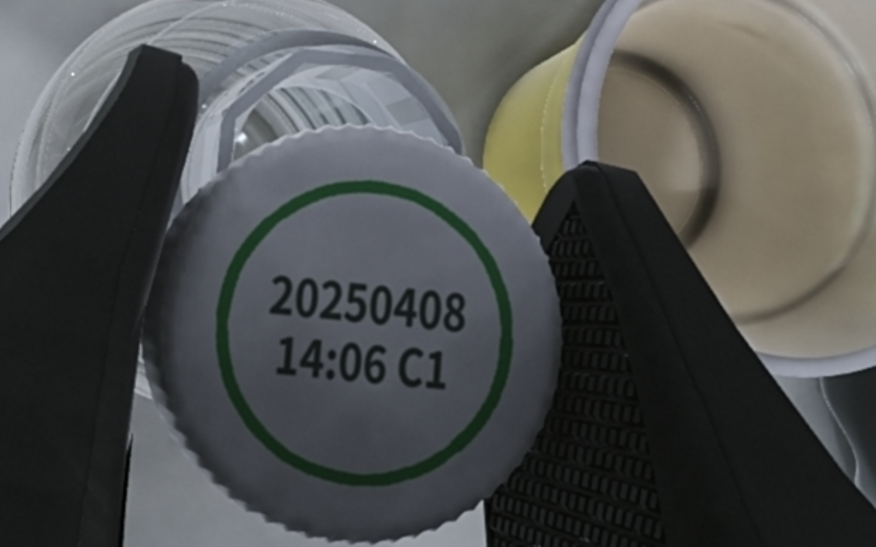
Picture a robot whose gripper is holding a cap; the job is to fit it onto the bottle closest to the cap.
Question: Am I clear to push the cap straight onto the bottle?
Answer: No. Move the cap 6 mm to the right and 13 mm toward the top of the picture. Then guide it straight on.
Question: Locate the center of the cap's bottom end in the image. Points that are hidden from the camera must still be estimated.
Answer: [329, 327]
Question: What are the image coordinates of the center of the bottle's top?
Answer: [341, 175]
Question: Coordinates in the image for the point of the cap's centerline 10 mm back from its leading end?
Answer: [353, 330]
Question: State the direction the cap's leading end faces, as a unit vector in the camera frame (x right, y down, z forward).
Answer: [-0.11, 0.12, 0.99]
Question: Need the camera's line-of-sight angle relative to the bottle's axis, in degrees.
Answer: 13
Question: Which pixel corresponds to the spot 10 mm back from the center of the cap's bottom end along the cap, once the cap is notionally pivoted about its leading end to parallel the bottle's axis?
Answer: [357, 334]
